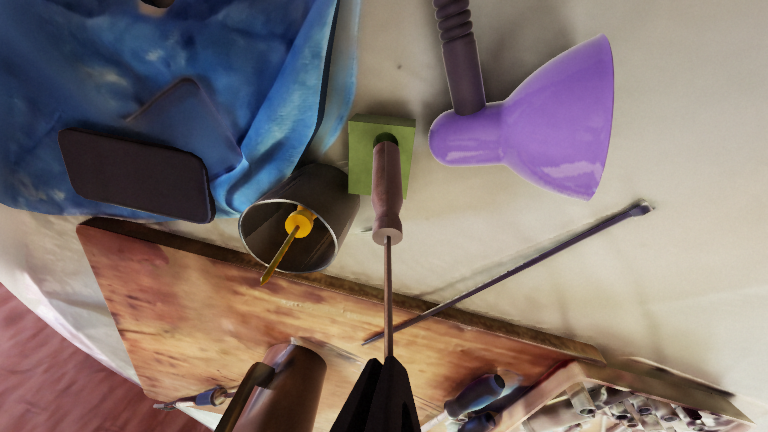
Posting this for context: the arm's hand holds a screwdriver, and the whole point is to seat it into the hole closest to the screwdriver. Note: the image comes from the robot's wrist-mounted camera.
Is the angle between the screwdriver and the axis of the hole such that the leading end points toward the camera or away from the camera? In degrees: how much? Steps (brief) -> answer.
Leading end at (386, 149)
50 mm back along its center line: (387, 193)
If it were straight, that would be at (379, 172)
The difference has a component of 18.9 px away from the camera
At about 1.39 px/mm, that's 18.9 / 1.39 = 13.6 mm
Its back end leans asin(13.6 / 50) = 16° that way, so its leading end points toward the camera
Answer: Toward, 16°
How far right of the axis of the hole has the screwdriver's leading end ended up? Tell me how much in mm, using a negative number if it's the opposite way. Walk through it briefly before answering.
Leading end at (386, 149), hole at (385, 145)
Gap along the axis ≈ 12.5 mm
Pushed straight in, it lands at (387, 145)
Its miss has a component of 2.1 px right
Scale that way ≈ 1.19 px/mm
Offset = 2.1 / 1.19 = 1.8 mm
Answer: +1.8
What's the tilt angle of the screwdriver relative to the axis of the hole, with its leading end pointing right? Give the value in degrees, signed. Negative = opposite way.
-10
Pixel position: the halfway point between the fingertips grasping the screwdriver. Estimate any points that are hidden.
(388, 362)
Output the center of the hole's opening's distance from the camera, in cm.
23.3 cm
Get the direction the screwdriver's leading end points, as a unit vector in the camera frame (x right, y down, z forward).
[0.00, -0.75, 0.66]
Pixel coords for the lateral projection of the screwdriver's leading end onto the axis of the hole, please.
(384, 149)
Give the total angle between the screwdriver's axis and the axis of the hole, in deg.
19°
